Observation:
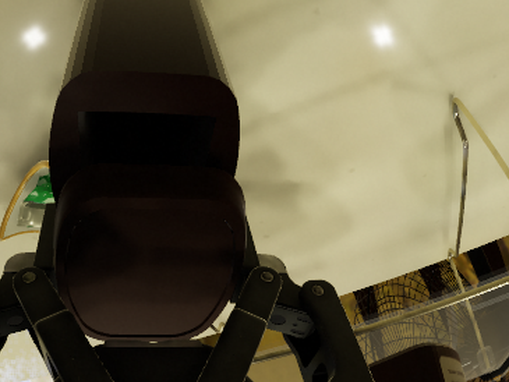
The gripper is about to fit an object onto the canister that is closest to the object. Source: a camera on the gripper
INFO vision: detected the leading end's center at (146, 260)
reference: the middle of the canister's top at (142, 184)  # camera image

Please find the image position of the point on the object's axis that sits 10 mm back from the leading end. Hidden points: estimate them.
(147, 281)
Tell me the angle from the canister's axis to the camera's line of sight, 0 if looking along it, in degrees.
46 degrees
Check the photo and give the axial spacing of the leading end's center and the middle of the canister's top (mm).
13.1 mm
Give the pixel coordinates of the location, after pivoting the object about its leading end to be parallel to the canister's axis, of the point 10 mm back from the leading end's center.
(147, 282)
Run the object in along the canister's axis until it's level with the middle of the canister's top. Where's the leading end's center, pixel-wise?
(146, 233)
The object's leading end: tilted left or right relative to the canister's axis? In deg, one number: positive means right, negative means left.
-1
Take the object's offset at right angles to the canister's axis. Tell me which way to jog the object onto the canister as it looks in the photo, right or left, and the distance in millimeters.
Left, 1.2 millimeters
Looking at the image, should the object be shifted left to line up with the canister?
Yes
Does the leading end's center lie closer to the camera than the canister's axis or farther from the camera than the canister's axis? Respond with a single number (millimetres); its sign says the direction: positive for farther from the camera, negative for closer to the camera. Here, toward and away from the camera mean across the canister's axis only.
28.8
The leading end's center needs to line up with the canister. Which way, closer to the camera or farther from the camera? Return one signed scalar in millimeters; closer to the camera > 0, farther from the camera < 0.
28.8
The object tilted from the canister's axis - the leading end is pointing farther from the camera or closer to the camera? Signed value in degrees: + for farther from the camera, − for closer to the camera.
3
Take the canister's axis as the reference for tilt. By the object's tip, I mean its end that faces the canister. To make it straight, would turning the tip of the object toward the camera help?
Yes
